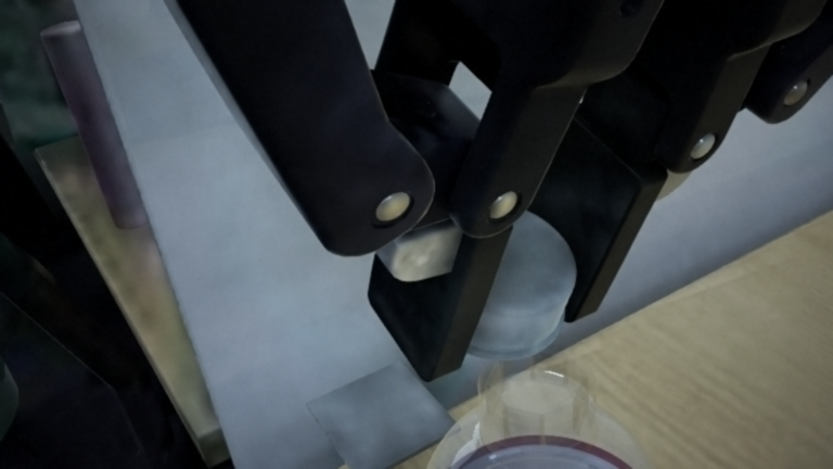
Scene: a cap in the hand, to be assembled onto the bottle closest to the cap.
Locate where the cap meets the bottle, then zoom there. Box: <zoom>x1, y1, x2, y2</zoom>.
<zoom>320, 149, 640, 469</zoom>
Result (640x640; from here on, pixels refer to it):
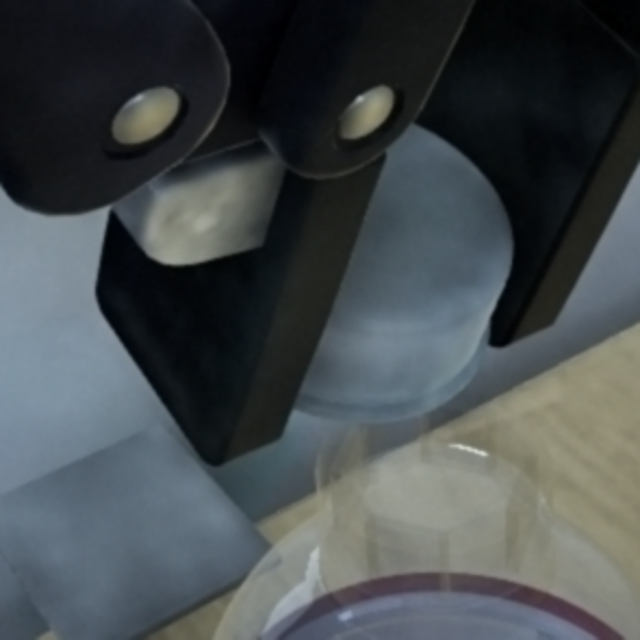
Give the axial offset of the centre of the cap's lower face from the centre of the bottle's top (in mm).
30.2 mm
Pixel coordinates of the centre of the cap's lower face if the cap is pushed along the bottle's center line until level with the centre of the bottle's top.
(352, 527)
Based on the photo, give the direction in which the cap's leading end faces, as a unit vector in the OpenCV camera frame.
[-0.18, 0.70, 0.69]
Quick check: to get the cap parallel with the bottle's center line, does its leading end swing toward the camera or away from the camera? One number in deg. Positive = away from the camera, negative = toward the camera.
-10.9
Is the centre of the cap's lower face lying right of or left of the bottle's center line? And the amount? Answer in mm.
Left, 8.8 mm
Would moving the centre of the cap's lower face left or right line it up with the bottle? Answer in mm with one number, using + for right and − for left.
8.8
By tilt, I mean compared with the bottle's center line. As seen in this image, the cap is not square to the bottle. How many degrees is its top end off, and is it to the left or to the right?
17.5 degrees, to the right
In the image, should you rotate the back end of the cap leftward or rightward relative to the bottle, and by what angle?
Leftward, 17.5°
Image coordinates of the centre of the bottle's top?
(432, 464)
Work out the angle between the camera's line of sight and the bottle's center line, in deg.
46.2 degrees
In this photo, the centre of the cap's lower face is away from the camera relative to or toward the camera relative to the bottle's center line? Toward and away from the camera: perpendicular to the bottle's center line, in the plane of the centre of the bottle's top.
Toward
